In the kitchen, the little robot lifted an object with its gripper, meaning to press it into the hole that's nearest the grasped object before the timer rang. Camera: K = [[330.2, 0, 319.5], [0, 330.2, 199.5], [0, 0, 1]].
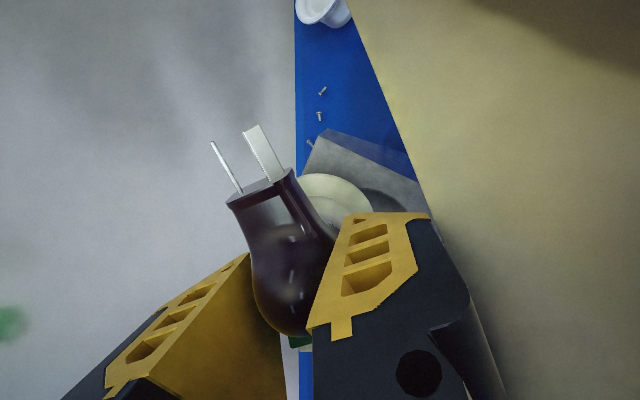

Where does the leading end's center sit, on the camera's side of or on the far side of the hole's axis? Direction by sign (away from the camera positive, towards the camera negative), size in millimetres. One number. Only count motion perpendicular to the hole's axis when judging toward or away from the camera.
-2.4

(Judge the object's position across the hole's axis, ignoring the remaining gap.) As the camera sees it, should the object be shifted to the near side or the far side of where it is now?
the far side

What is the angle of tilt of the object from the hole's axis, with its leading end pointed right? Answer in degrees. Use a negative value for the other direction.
-5.4

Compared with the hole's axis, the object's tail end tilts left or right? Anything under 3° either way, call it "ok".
right

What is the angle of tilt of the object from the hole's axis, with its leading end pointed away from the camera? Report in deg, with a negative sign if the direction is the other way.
-1.0

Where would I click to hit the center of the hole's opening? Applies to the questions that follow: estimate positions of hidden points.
(360, 239)

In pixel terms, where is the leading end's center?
(320, 225)

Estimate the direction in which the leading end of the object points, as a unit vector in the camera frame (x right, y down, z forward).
[0.12, -0.38, 0.92]

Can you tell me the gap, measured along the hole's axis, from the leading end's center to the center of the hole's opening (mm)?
4.4

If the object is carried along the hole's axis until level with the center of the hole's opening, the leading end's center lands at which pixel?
(322, 221)

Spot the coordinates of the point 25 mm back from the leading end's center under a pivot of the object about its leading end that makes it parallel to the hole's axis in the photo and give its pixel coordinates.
(307, 251)
